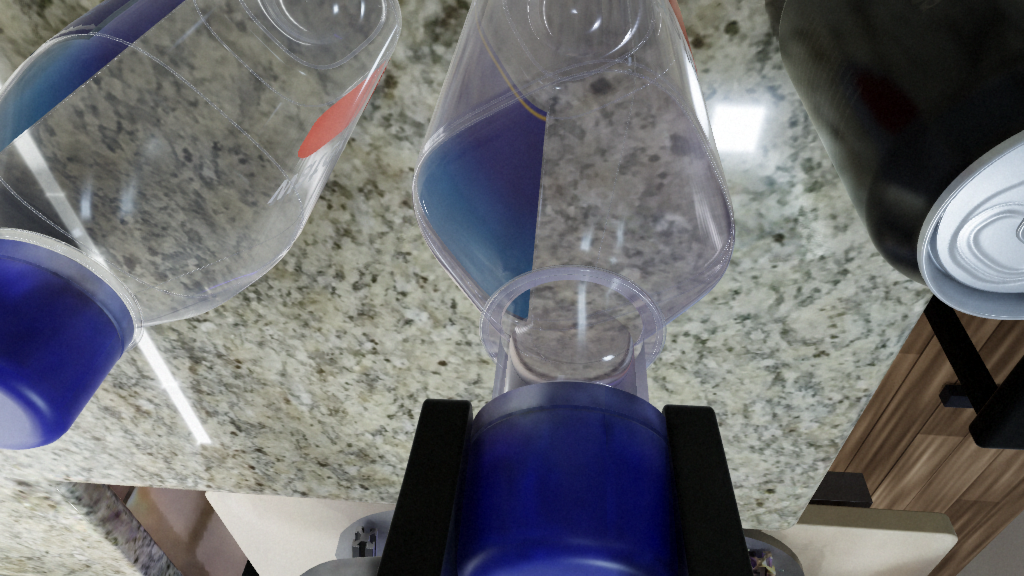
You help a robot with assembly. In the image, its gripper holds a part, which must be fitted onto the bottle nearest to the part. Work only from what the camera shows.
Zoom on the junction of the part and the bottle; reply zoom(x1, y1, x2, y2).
zoom(430, 266, 740, 576)
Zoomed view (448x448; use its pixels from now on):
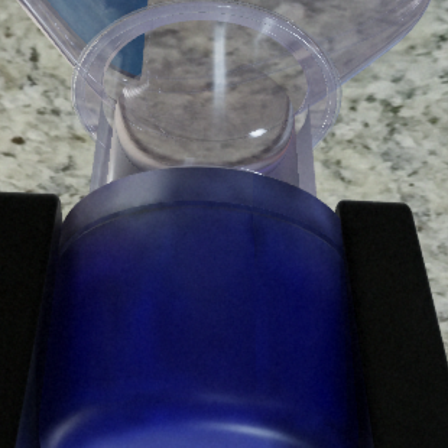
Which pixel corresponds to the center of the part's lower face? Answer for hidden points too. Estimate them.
x=203, y=247
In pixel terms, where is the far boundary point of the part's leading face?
x=201, y=314
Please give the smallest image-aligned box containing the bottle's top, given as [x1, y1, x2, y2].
[86, 157, 320, 294]
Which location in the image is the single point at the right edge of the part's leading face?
x=349, y=253
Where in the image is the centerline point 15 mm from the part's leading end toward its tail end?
x=200, y=386
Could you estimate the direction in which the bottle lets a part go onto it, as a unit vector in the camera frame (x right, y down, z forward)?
[0.08, -0.69, 0.72]
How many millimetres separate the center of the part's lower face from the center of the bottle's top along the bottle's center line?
2.3 mm
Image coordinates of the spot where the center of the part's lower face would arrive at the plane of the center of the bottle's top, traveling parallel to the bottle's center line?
x=203, y=229
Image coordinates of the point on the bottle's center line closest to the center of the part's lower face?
x=200, y=249
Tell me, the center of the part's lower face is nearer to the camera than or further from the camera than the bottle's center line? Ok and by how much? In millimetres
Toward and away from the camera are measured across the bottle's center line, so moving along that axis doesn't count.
0.4 mm nearer
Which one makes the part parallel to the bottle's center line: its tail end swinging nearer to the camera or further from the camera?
Nearer
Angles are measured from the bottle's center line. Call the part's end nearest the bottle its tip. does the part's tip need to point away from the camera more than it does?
yes
